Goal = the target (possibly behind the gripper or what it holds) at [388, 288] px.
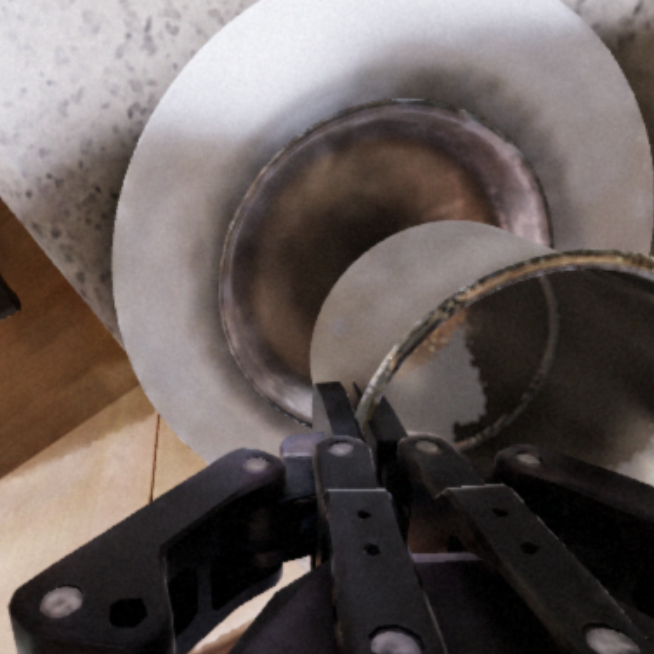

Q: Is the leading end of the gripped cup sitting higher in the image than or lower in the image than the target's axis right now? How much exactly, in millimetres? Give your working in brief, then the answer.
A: Leading end at (432, 348), target at (388, 288)
Gap along the axis ≈ 24.5 mm
Pushed straight in, it lands at (410, 328)
Its miss has a component of 40.9 px down in the image
Scale that way ≈ 2.46 px/mm
Offset = 40.9 / 2.46 = 16.6 mm
Answer: lower, 16.6 mm
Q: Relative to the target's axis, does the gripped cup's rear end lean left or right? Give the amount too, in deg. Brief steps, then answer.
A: Leading end at (432, 348)
50 mm back along its center line: (494, 405)
If it were straight, that would be at (496, 405)
The difference has a component of 2.6 px left
At about 3.31 px/mm, that's 2.6 / 3.31 = 0.8 mm
Its rear end leans asin(0.8 / 50) = 1° that way, so its leading end points right
Answer: left, 1 degree
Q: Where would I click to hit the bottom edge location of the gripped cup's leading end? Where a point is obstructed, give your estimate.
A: (417, 456)
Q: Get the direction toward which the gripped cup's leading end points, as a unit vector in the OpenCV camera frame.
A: [-0.06, -0.41, 0.91]
